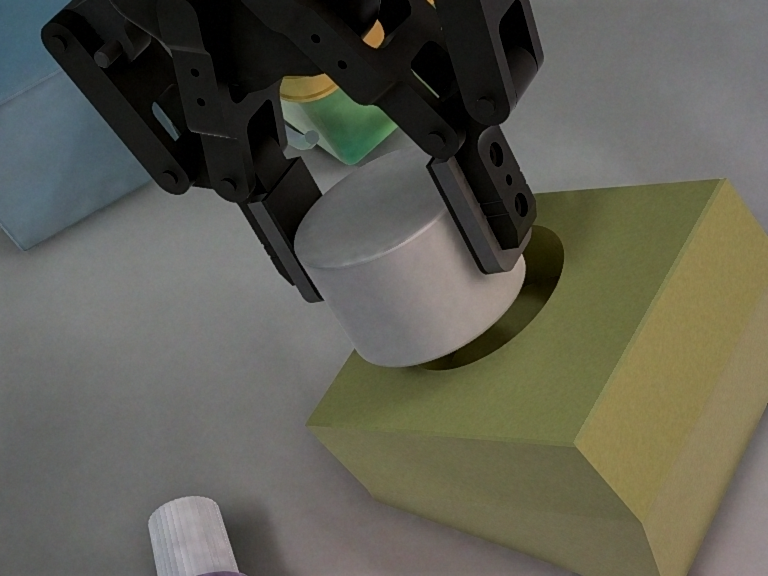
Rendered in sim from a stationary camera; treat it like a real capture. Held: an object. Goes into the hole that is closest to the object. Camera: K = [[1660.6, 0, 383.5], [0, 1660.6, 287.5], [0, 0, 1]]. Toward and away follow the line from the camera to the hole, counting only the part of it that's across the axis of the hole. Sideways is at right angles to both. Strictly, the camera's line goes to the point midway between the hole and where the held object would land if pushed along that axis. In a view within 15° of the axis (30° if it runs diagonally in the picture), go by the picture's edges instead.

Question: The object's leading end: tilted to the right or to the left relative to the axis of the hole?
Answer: left
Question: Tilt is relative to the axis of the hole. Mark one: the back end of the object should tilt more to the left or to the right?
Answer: left
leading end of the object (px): [439, 303]
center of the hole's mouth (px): [481, 295]
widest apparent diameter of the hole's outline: 193 px
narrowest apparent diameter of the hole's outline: 100 px
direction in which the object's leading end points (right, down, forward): [0.46, 0.75, 0.48]
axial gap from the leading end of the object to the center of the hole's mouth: 6.6 mm
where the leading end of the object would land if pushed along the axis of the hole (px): [453, 319]
